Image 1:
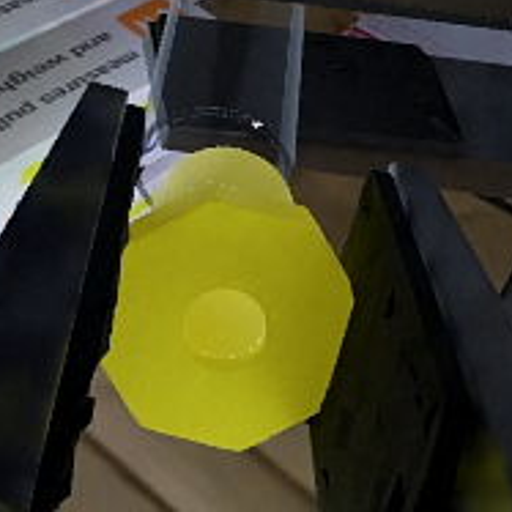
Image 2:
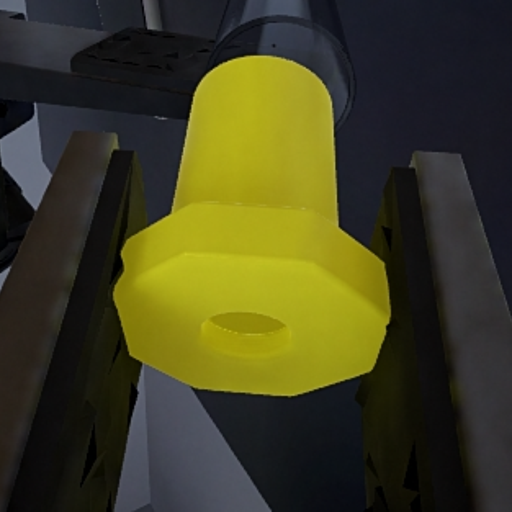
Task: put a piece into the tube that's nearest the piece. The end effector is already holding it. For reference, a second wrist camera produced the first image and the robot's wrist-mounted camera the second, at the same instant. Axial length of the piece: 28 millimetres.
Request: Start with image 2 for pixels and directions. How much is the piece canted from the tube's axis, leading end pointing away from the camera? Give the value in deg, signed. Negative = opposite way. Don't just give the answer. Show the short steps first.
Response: If it were straight, the piece would be seen about 23° from end-on
It's seen about 44° from end-on
Its back end leans 44 - 23 = 21° away from the camera, so its leading end points towards the camera
Answer: -21

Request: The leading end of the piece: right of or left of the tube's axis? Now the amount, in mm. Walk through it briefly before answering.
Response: Leading end at (262, 107), tube at (279, 90)
Gap along the axis ≈ 5.8 mm
Pushed straight in, it lands at (263, 88)
Its miss has a component of 15.3 px left
Scale that way ≈ 8.12 px/mm
Offset = 15.3 / 8.12 = 1.9 mm
Answer: left, 1.9 mm
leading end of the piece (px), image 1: (223, 213)
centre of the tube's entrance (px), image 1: (212, 175)
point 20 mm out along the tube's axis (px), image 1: (193, 299)
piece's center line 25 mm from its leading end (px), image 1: (224, 313)
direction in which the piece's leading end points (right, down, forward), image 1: [-0.02, -0.20, 0.98]
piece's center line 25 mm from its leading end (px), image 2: (248, 300)
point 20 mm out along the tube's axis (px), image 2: (276, 167)
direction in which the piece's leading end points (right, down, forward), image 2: [0.08, -0.70, 0.71]
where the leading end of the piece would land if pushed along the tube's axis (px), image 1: (227, 180)

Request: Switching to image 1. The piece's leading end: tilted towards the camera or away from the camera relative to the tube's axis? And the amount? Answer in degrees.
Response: away, 20 degrees

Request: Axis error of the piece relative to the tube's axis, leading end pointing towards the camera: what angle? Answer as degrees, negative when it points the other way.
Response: -20

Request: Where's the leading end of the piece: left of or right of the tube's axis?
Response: right

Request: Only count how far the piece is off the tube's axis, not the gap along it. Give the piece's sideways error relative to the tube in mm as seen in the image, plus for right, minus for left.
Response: +1.9 mm
